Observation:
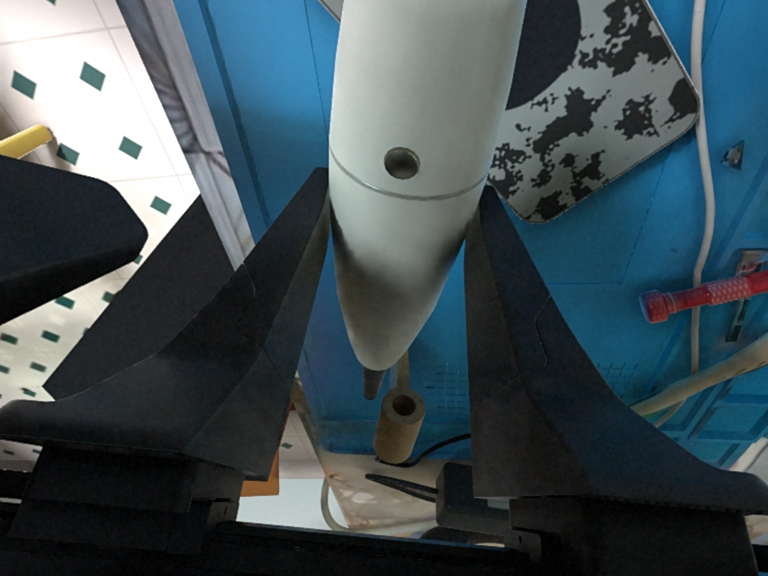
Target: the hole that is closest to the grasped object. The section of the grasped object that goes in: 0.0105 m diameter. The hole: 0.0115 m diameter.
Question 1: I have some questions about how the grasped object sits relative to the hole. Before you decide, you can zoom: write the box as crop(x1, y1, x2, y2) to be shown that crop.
crop(260, 290, 430, 460)
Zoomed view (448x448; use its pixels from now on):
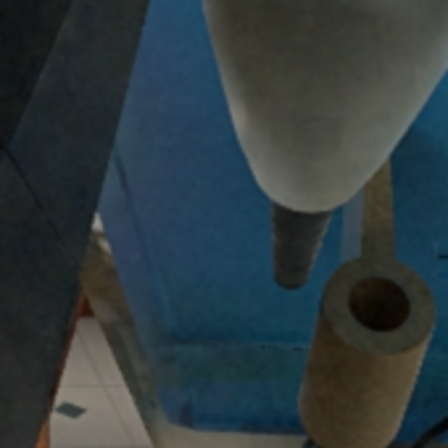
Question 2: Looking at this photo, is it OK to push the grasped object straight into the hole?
Not yet. Swing the grasped object's back end 11° to the far side, pivoting on its leading end. Shift the grasped object 17 mm right and 4 mm to the far side. Then slide it straight in.
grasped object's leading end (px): (290, 272)
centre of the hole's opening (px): (379, 303)
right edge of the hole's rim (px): (410, 311)
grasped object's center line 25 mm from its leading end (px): (301, 208)
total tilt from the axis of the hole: 11°
